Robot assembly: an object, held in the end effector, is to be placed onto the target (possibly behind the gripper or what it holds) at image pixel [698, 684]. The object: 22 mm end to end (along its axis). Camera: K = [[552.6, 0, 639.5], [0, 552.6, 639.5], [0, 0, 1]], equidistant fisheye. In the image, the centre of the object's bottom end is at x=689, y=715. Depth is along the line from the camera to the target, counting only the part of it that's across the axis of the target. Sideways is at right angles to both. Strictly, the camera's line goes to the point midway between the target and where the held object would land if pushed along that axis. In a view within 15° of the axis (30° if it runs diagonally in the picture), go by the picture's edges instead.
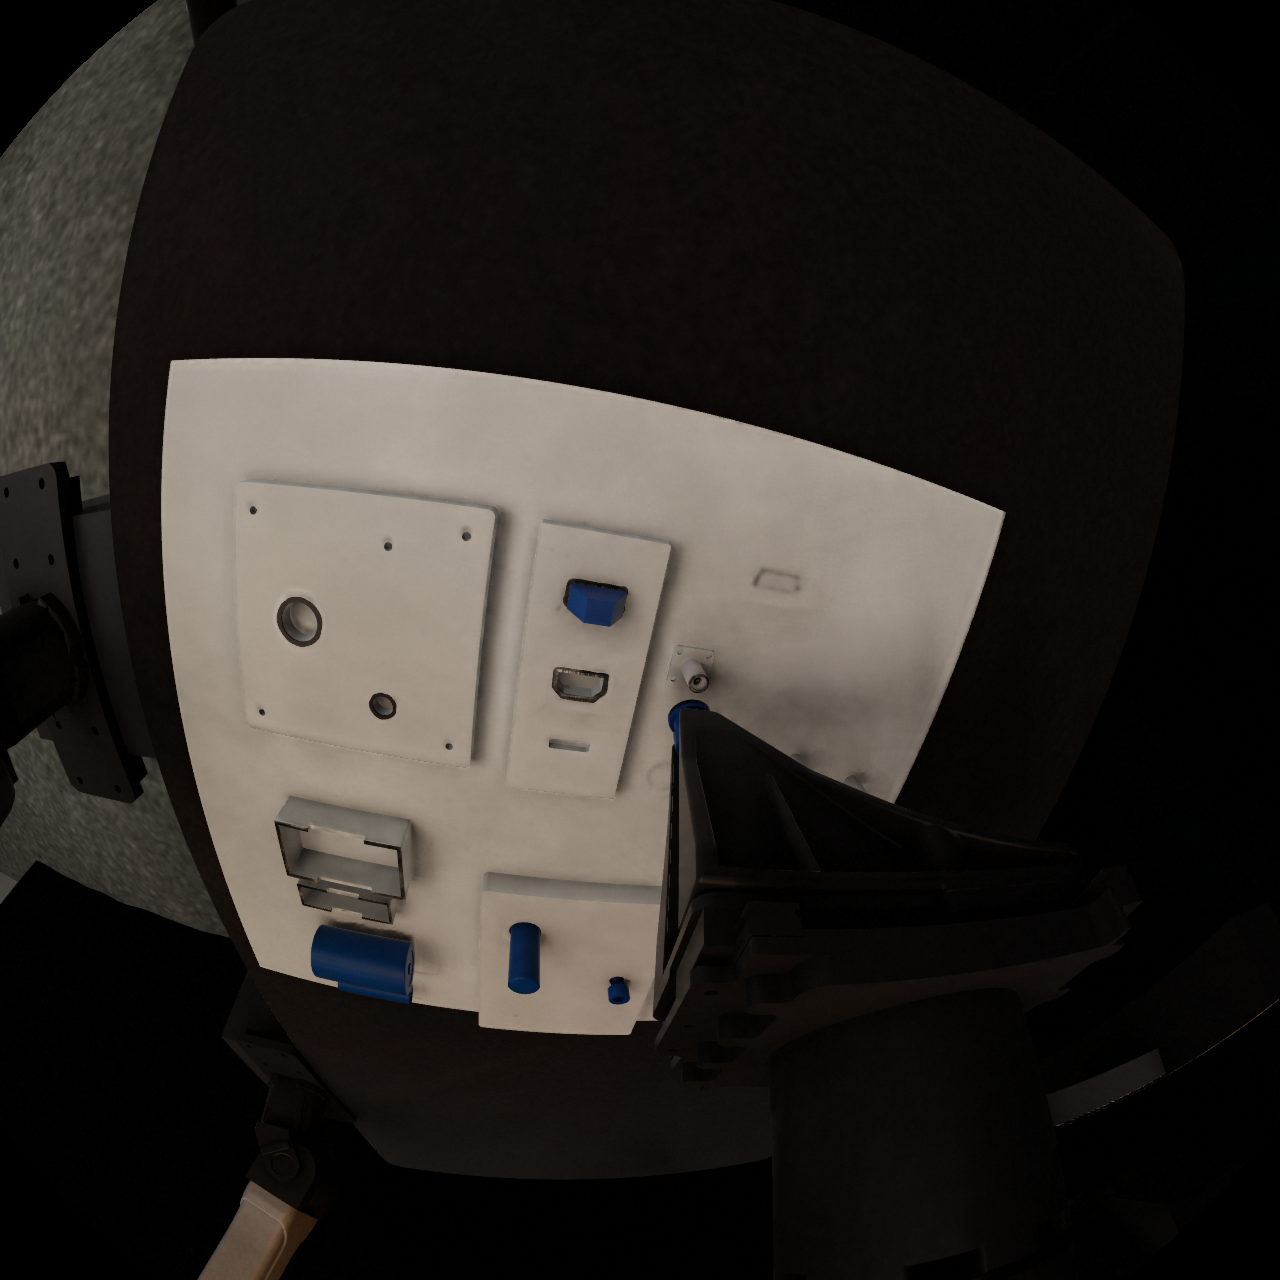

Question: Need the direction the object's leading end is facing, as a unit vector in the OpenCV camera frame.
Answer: [-0.09, -0.54, 0.84]

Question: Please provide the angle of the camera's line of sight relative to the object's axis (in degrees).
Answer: 42

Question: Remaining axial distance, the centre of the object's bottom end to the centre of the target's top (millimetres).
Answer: 34.2 mm

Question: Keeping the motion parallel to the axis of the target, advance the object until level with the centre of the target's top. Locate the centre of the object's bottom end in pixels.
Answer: x=671, y=671

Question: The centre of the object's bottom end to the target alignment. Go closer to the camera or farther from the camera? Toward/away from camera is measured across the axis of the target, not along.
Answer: Farther

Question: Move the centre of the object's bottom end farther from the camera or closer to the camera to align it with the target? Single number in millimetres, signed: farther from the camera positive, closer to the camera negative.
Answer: 10.0

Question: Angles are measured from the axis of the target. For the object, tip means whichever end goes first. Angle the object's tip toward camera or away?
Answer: away

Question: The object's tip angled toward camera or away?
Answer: toward
